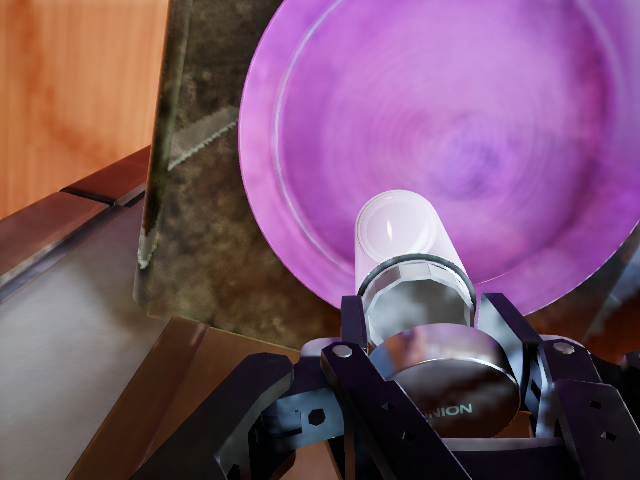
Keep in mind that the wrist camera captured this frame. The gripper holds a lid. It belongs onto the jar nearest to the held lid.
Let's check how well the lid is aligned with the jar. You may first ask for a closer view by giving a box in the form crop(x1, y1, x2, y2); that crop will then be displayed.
crop(260, 180, 560, 480)
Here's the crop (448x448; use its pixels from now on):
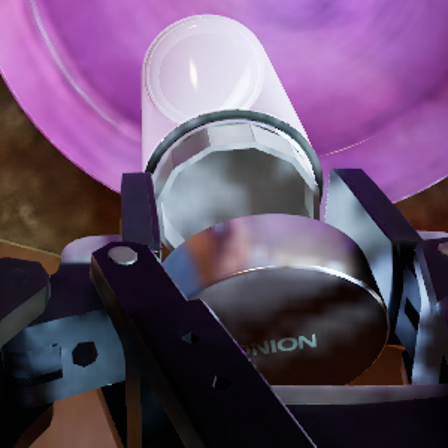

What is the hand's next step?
Tilt the lid's tail end 12° closer to the camera, pivoting on its leading end. Move the lid 4.4 mm closer to the camera. Then push it straight on.

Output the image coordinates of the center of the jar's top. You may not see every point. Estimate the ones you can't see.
(238, 214)

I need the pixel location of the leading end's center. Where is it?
(259, 290)

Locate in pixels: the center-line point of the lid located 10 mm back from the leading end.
(269, 332)

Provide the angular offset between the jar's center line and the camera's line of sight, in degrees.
34°

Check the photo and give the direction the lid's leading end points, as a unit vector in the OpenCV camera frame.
[0.00, -0.57, 0.82]

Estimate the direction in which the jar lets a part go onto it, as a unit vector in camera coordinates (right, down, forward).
[0.06, -0.39, 0.92]

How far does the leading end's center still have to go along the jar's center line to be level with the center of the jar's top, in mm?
21.1 mm

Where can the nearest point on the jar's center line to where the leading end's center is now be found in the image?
(252, 273)

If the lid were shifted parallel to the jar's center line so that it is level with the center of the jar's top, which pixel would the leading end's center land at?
(244, 230)

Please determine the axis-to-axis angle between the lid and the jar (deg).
12°
